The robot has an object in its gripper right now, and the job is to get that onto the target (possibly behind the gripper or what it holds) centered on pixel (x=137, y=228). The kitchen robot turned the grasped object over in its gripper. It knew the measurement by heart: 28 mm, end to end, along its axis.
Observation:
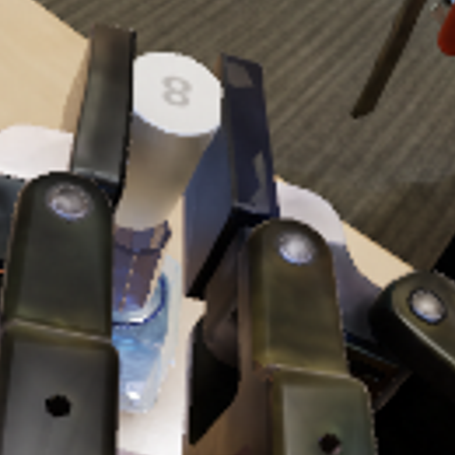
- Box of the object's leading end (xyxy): [81, 147, 176, 230]
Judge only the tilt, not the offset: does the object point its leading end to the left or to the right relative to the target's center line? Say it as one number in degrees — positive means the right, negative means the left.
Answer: -9
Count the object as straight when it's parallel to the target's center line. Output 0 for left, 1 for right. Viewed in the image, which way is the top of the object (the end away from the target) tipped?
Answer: 1
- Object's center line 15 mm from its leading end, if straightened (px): [141, 134]
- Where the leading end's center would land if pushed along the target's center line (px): [119, 235]
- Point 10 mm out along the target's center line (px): [144, 199]
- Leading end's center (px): [129, 187]
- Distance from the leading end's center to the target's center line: 4.1 mm
